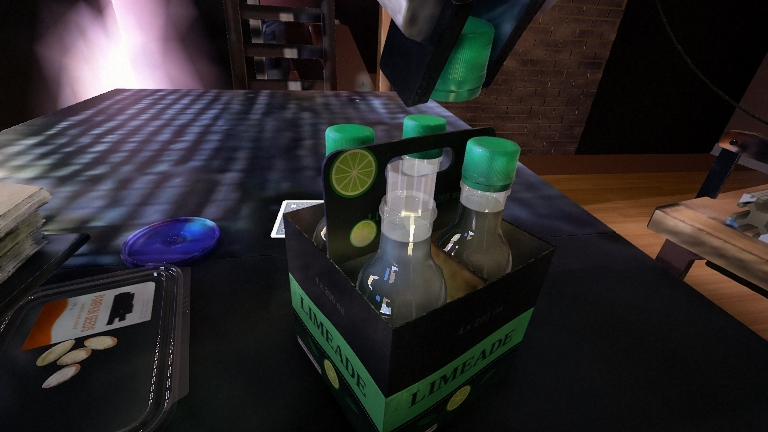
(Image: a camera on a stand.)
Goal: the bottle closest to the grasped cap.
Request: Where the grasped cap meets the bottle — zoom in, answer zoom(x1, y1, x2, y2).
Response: zoom(310, 10, 530, 230)
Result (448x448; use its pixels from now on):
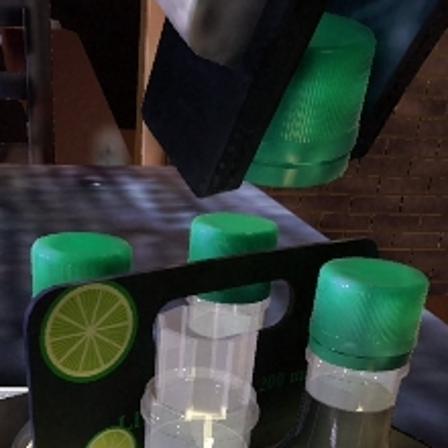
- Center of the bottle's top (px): (207, 322)
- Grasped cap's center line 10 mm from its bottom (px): (283, 97)
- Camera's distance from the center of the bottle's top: 14.6 cm
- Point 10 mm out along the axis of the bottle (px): (211, 275)
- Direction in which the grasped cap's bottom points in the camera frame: [-0.04, 0.73, 0.68]
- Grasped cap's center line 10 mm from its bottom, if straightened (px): (281, 94)
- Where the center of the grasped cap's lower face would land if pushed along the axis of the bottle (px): (252, 333)

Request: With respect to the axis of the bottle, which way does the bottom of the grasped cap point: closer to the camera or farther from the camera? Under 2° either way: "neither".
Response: Farther

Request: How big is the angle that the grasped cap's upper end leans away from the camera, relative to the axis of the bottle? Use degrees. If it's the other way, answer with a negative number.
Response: -13

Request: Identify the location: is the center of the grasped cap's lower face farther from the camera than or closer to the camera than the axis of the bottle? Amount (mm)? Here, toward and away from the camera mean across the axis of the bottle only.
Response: 3.3 mm closer

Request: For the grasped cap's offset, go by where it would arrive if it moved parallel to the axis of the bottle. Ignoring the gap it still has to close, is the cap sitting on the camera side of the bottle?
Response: Yes
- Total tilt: 13°
